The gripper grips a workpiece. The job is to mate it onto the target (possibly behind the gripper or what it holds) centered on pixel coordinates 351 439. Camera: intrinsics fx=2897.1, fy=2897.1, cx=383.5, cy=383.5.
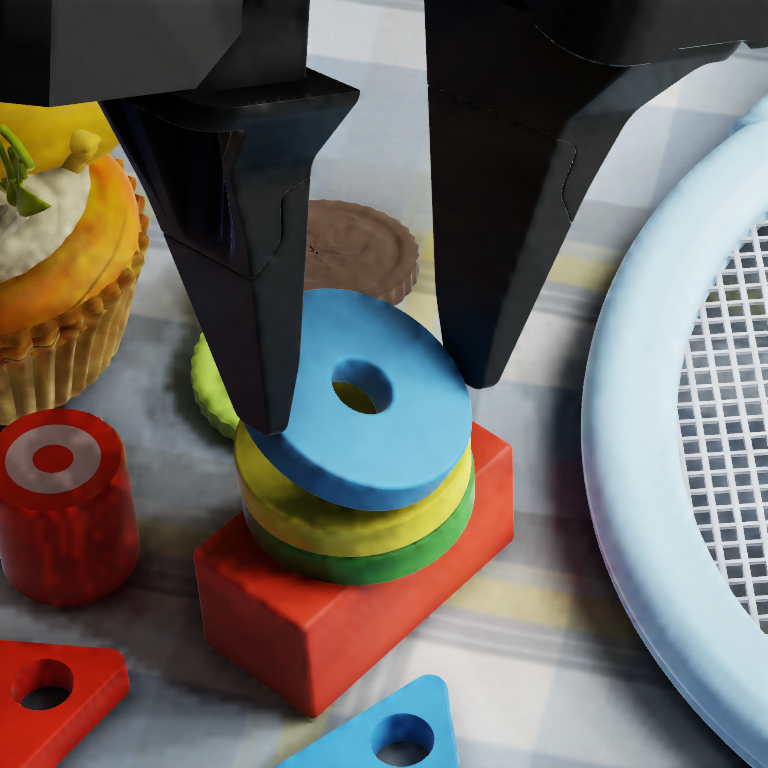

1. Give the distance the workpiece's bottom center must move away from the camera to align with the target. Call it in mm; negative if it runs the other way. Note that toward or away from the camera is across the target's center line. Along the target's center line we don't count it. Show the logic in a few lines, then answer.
Bottom at [345, 410], target at [351, 439]
Gap along the axis ≈ 10.5 mm
Pushed straight on, it lands at [348, 448]
Its miss has a component of 8.7 px closer to the camera
Scale that way ≈ 4.05 px/mm
Offset = 8.7 / 4.05 = 2.1 mm
So: 2.1
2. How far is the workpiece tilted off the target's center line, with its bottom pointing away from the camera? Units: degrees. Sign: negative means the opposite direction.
6
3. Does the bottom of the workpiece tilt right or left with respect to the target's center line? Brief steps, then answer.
Bottom at [345, 410]
10 mm back along its center line: [367, 378]
If it were straight, that would be at [342, 372]
The difference has a component of 24.1 px right
At about 5.57 px/mm, that's 24.1 / 5.57 = 4.3 mm
Its top leans asin(4.3 / 10) = 25° that way, so its bottom points left
So: left
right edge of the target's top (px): [471, 429]
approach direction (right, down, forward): [0.04, 0.68, 0.74]
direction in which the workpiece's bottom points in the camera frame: [-0.40, 0.57, 0.72]
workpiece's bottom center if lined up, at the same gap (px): [349, 401]
